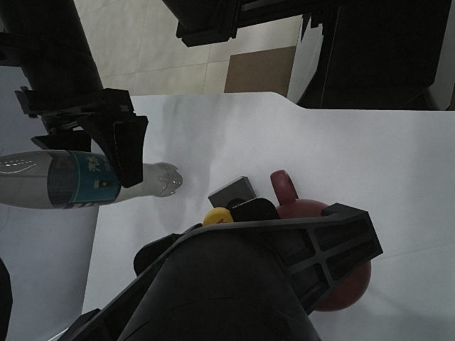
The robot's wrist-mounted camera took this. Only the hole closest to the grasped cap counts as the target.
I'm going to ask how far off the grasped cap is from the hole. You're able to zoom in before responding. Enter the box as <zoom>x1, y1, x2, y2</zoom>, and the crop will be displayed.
<zoom>140, 150, 260, 270</zoom>
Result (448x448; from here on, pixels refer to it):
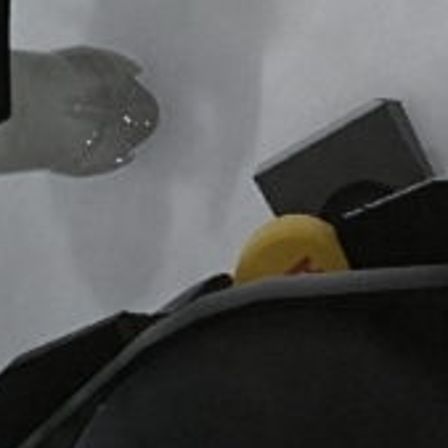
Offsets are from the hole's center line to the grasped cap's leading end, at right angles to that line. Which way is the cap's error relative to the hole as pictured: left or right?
Left
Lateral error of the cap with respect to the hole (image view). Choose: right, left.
Left
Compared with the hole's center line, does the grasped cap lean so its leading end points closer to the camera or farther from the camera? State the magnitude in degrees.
Farther, 2 degrees
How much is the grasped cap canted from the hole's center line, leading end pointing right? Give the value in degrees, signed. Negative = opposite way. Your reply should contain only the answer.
0
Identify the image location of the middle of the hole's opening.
(366, 230)
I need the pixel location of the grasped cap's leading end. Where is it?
(296, 273)
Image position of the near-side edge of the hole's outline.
(359, 181)
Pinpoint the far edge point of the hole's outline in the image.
(373, 279)
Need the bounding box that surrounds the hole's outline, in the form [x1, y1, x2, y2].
[316, 180, 415, 279]
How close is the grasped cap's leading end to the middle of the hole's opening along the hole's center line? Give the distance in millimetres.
Hard to tell at this size: roughly 28 to 50 mm. A closer look would settle it.
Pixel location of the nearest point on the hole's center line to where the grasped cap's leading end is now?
(378, 264)
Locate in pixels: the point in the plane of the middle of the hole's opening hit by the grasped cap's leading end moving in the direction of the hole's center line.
(298, 236)
